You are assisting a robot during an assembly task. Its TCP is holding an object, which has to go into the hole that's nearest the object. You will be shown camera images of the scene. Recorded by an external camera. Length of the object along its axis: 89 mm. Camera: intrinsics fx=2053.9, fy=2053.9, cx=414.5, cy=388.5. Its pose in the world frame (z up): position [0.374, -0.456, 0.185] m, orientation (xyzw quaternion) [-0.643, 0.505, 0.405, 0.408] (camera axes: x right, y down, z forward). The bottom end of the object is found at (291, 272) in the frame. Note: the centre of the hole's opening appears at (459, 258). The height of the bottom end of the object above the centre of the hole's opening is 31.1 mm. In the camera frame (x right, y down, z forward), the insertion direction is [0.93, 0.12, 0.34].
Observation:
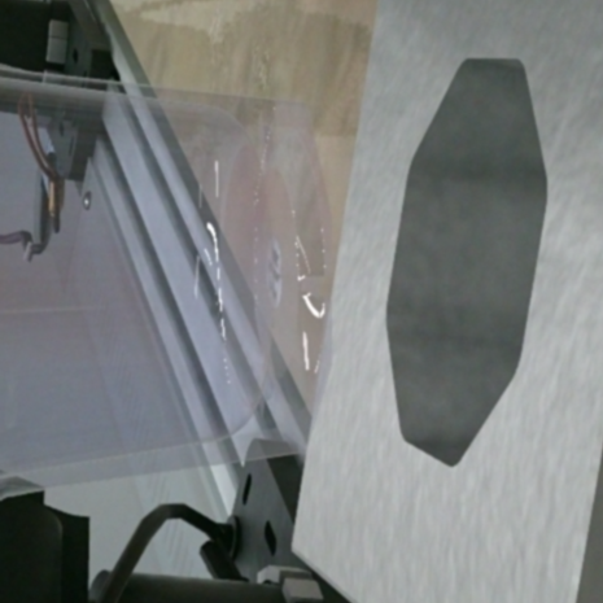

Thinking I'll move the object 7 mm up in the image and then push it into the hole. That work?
Not yet. Tilt the object's tail end 9° up in the image and 3° towards the camera, pivoting on its leading end. Then make that move, and push it straight in.

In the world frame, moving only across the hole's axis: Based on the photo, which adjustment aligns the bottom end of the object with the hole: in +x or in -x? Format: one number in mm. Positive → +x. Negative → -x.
7

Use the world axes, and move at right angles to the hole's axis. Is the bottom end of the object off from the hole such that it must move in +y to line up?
yes

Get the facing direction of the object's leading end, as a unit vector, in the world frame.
[0.16, -0.04, -0.99]

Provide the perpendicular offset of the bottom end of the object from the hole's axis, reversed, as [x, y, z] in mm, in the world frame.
[6.7, 1.5, 0.0]

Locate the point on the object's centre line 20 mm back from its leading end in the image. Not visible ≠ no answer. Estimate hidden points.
(178, 274)

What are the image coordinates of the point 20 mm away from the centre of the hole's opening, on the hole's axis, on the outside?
(355, 242)

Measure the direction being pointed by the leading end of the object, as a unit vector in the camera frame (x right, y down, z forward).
[0.96, -0.03, 0.28]

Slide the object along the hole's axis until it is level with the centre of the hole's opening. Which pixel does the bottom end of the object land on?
(456, 295)

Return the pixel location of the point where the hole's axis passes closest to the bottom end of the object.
(295, 234)
